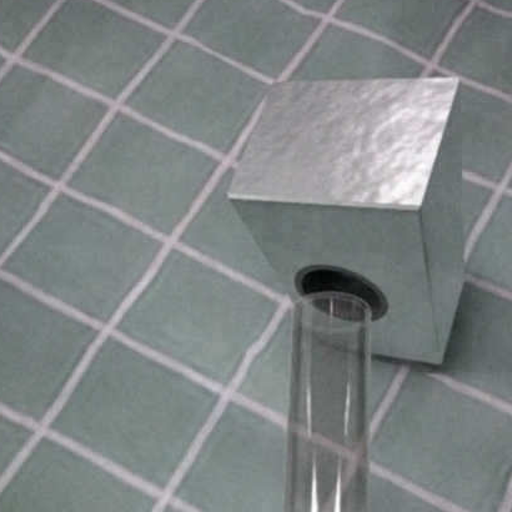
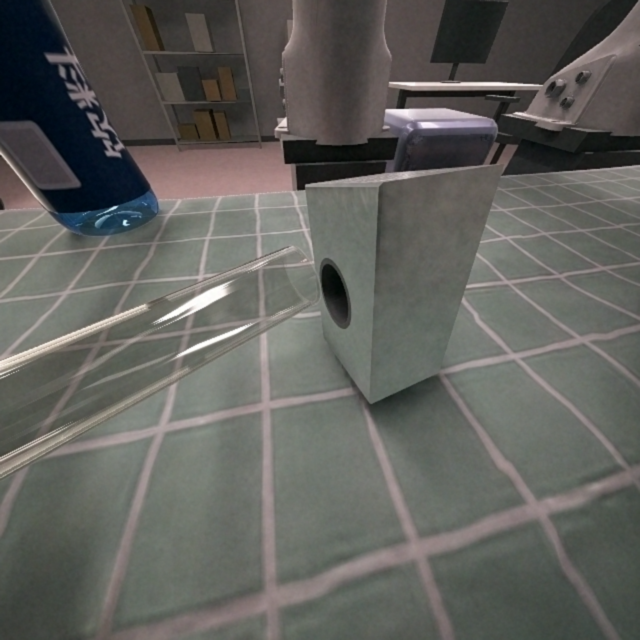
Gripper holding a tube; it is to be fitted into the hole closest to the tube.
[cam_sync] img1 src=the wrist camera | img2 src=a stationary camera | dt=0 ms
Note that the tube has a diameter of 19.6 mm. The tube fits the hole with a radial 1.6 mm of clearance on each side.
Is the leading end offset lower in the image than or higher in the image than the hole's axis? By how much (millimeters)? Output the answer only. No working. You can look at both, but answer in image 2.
higher, 9 mm
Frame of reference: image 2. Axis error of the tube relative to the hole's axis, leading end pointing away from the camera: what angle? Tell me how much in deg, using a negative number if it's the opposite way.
+12
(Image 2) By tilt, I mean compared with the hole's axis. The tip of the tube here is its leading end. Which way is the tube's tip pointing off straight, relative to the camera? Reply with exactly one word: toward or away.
away
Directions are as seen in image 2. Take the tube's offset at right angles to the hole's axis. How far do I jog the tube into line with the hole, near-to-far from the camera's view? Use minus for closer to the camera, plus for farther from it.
+9 mm
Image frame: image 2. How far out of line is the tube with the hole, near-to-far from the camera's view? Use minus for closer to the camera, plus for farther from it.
-9 mm
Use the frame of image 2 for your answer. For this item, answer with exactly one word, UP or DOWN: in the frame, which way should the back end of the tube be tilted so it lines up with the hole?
UP
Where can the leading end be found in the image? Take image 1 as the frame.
x=331, y=311
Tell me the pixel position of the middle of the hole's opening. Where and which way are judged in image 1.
x=340, y=295
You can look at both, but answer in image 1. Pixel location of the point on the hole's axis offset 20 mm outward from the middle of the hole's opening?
x=319, y=361
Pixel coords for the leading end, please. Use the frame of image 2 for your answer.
x=302, y=276
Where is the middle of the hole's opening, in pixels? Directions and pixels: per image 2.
x=333, y=294
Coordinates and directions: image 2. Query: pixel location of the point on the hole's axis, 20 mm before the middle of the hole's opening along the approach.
x=281, y=309
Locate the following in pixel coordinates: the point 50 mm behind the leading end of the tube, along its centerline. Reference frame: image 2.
x=110, y=368
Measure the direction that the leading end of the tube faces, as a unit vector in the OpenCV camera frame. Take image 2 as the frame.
[0.78, -0.48, 0.41]
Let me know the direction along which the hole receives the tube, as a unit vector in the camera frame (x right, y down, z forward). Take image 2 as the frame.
[0.92, -0.30, 0.26]
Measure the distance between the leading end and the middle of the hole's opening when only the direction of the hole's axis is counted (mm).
12 mm
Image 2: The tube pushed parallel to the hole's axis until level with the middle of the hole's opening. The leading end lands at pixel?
x=336, y=267
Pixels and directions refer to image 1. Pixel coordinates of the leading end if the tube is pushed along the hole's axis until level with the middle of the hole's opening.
x=345, y=270
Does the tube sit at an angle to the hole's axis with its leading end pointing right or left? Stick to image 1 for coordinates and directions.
left
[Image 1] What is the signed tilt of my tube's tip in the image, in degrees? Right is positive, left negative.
-16°
